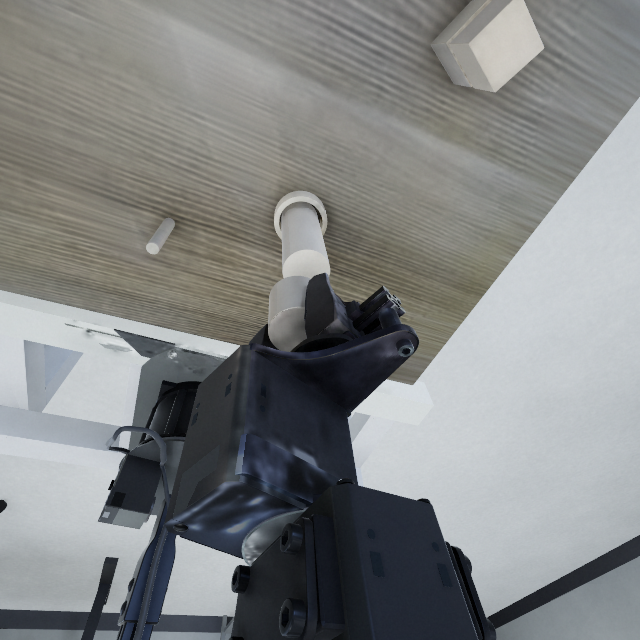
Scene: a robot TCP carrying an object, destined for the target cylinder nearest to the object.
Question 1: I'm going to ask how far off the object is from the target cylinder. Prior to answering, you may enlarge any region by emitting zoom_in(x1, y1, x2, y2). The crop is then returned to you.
zoom_in(250, 230, 380, 360)
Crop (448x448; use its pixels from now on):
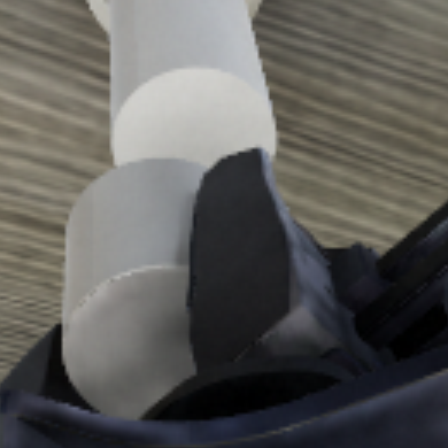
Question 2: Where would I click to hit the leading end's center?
(161, 239)
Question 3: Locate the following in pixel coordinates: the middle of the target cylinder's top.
(194, 143)
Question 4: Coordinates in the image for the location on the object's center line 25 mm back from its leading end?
(169, 336)
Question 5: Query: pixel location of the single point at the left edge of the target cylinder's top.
(111, 150)
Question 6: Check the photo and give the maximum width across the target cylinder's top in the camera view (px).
164 px
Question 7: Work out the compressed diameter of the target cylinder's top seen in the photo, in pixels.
144 px
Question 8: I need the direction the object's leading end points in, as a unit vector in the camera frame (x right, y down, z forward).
[-0.10, -0.58, 0.81]
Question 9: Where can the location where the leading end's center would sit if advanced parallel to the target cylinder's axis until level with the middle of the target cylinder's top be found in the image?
(155, 143)
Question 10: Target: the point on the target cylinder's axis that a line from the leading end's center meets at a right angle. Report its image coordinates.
(206, 239)
